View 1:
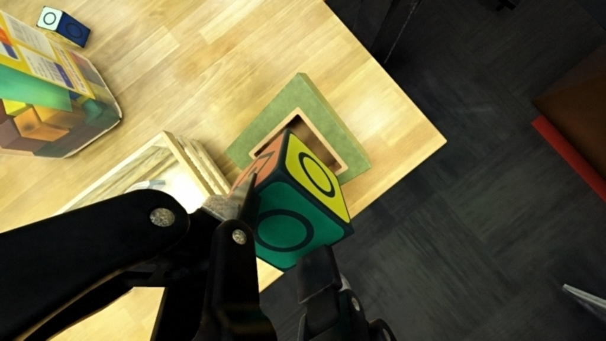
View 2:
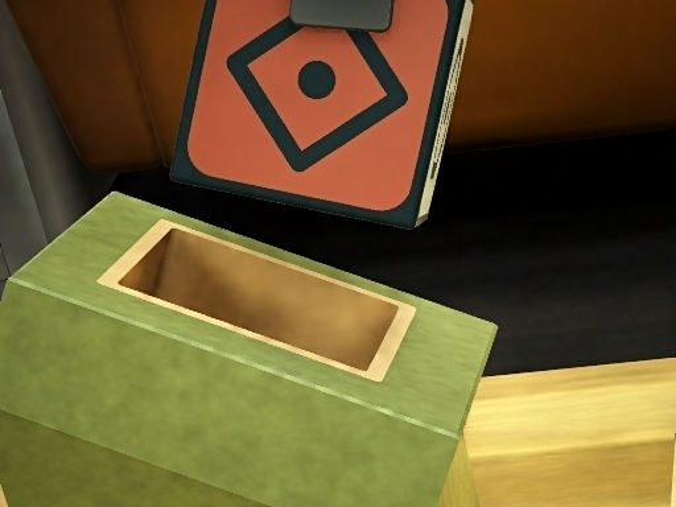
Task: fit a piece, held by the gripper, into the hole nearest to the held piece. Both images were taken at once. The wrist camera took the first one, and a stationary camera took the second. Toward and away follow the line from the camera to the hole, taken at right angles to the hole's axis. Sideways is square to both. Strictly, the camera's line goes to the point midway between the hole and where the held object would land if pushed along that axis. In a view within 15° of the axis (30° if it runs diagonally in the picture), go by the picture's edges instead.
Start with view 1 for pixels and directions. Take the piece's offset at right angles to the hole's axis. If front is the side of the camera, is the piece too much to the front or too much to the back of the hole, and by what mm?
Too much to the back, 2.1 mm.

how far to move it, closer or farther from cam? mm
closer, 2.1 mm
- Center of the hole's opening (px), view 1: [296, 160]
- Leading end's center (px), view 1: [288, 175]
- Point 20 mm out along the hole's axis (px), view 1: [289, 171]
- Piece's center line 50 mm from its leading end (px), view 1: [283, 226]
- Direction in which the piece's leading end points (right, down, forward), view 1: [-0.01, -0.51, 0.86]
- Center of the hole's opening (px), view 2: [264, 295]
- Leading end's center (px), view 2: [303, 202]
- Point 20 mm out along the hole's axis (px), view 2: [291, 212]
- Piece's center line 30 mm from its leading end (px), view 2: [329, 68]
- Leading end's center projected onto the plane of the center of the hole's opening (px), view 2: [272, 296]
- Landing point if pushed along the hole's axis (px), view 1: [296, 163]

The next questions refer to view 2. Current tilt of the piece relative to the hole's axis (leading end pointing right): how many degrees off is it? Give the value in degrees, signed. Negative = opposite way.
+7

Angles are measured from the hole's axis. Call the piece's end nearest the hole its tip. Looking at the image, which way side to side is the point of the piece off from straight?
Right
